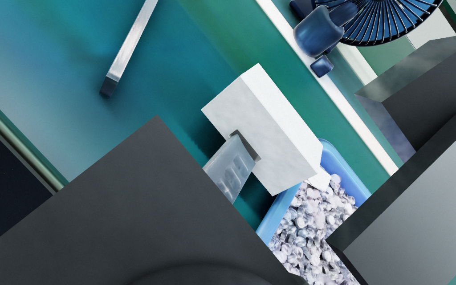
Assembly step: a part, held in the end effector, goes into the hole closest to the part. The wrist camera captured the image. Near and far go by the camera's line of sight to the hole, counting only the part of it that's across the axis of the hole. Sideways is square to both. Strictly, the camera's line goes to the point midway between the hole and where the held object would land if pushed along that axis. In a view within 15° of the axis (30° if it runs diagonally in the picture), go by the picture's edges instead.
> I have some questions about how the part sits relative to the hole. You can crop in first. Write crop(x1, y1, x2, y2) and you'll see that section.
crop(180, 100, 280, 200)
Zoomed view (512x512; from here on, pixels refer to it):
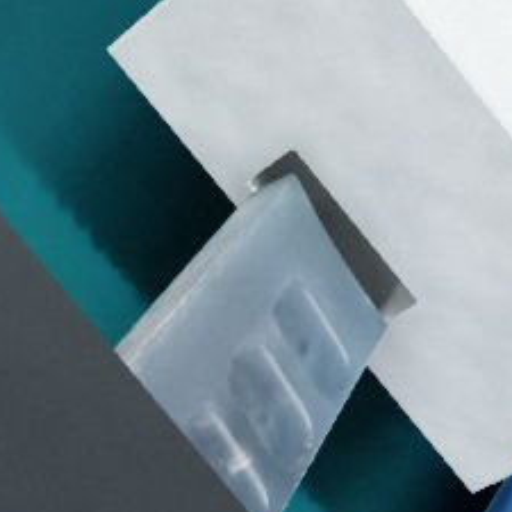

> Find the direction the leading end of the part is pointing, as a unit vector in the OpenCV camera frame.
[0.36, -0.42, 0.84]

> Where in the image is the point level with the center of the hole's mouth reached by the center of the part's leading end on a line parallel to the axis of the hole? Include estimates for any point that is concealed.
(323, 254)

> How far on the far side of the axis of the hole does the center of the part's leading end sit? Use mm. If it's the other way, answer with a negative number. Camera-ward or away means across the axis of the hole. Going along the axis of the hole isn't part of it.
+3.2

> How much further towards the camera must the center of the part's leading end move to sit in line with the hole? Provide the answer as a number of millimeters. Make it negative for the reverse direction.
+3.2

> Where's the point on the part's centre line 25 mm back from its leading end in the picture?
(272, 326)

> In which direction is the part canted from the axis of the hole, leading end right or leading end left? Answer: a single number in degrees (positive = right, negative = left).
+0.1

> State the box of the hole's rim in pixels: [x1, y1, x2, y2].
[245, 147, 418, 332]

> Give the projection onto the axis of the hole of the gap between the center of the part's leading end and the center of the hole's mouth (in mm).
1.9

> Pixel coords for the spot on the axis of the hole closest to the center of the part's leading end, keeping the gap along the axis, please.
(328, 246)

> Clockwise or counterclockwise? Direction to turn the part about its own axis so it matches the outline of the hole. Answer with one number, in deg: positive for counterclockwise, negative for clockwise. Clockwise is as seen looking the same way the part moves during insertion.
+8.5

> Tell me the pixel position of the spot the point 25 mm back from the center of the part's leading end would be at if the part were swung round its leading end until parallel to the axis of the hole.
(273, 327)

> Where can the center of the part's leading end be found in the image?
(320, 259)

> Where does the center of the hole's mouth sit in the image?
(331, 242)
